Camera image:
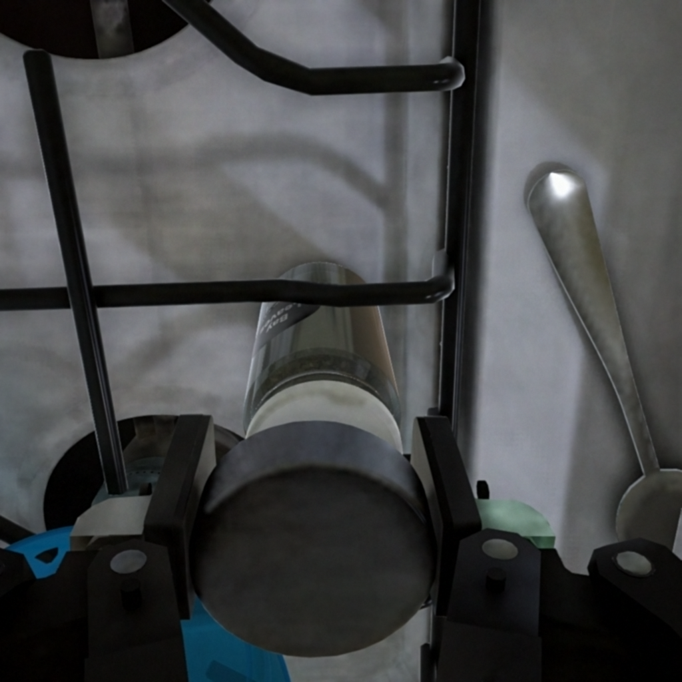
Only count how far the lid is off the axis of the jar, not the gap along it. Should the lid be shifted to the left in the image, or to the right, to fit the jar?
It should be shifted to the right.
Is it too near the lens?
Yes
